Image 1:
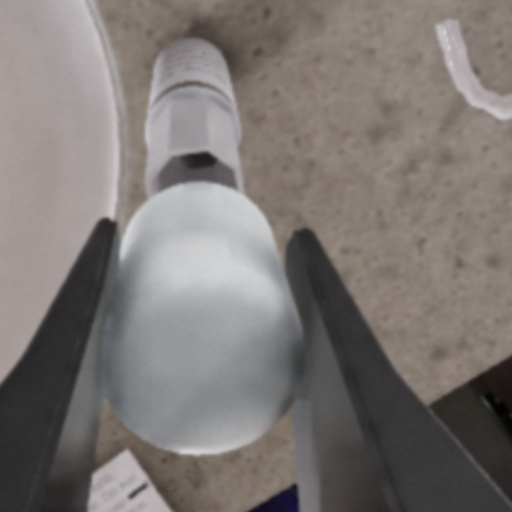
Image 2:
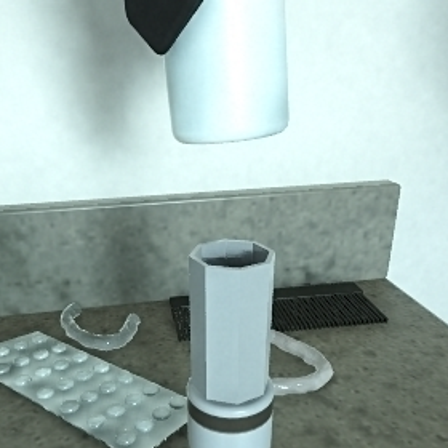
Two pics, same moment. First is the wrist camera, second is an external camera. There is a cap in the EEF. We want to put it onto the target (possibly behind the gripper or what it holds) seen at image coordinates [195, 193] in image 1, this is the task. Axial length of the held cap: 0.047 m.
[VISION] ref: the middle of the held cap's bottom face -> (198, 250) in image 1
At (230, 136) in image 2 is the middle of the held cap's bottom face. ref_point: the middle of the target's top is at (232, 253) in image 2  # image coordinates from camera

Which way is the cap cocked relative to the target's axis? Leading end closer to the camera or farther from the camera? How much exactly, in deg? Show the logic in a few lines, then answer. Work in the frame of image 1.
Leading end at (198, 250)
30 mm back along its center line: (201, 317)
If it were straight, that would be at (201, 334)
The difference has a component of 16.0 px closer to the camera
At about 5.34 px/mm, that's 16.0 / 5.34 = 3.0 mm
Its tail end leans asin(3.0 / 30) = 6° that way, so its leading end points farther from the camera
Answer: farther, 6°
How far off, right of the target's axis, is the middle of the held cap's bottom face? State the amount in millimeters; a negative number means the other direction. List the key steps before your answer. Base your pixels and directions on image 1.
Leading end at (198, 250), target at (195, 193)
Gap along the axis ≈ 32.2 mm
Pushed straight on, it lands at (196, 189)
Its miss has a component of 0.9 px right
Scale that way ≈ 4.23 px/mm
Offset = 0.9 / 4.23 = 0.2 mm
Answer: 0.2
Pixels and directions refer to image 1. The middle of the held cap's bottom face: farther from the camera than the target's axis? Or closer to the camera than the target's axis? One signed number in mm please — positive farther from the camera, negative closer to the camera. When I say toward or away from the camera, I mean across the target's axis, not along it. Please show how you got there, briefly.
Image 1: leading end at (198, 250), target at (195, 193)
Image 2: leading end at (230, 136), target at (232, 253)
Let g be the gap along the axis, d the offset away from image 1's camera, and s the offset to the right in image 1
s ≈ 0.2 mm
In image 1 it looks 11.5 mm out along the axis: 0.38 g + 0.92 d = 11.5
In image 2 it looks 30.2 mm out along the axis: 0.93 g - 0.11 d + 0.34 s = 30.2
Solving: g = 32.3 mm, d = -0.8 mm
Answer: -0.8
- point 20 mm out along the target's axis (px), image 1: (196, 228)
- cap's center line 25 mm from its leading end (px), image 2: (222, 28)
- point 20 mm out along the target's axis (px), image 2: (233, 183)
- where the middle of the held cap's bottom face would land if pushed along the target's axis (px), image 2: (229, 252)
